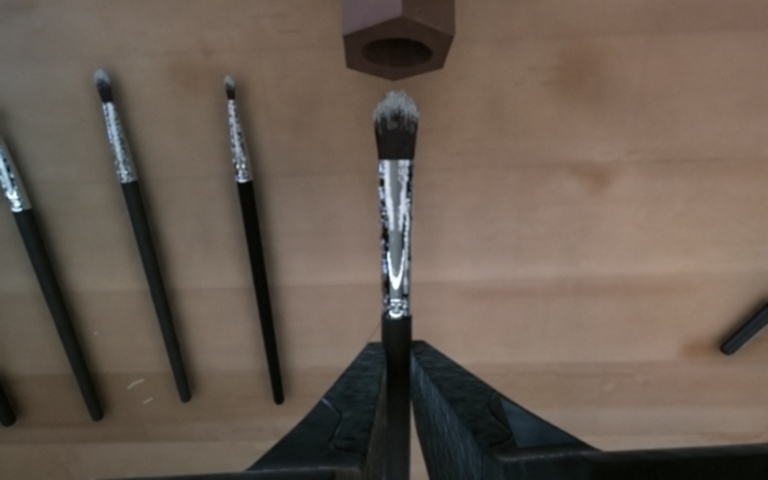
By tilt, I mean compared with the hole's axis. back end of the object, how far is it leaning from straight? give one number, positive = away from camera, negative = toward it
+17°
